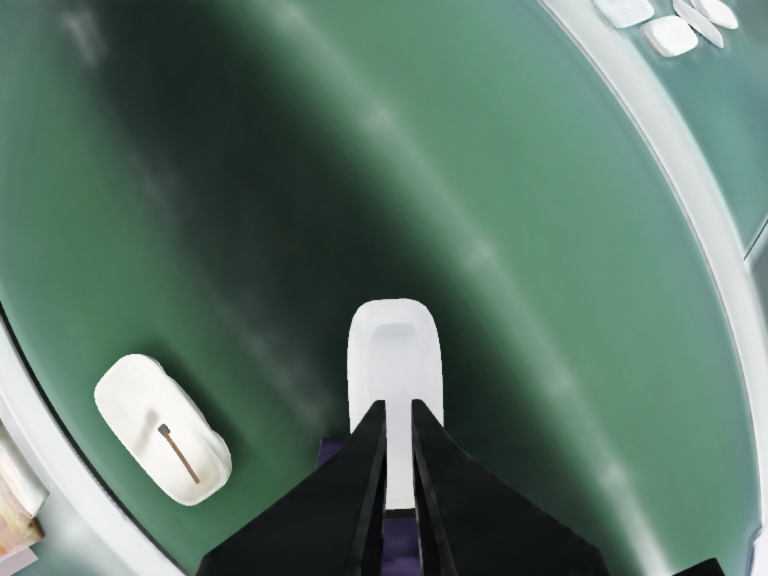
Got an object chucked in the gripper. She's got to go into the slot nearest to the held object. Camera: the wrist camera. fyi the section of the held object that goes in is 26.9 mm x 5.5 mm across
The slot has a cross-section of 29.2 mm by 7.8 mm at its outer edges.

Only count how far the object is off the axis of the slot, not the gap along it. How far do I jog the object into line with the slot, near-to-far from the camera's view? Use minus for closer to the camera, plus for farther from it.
+3.0 mm

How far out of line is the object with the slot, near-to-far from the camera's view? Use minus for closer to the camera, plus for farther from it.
-3.0 mm

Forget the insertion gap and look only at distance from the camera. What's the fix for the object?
Move it away from the camera.

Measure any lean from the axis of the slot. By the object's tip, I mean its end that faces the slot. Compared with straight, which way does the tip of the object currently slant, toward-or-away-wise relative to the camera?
Toward the camera

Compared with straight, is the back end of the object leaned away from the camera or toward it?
Away from the camera

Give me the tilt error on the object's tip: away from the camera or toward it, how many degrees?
Toward the camera, 4°

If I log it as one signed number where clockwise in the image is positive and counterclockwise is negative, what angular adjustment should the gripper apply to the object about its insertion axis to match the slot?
-5°

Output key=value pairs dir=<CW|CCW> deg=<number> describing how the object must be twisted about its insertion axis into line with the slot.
dir=CCW deg=5
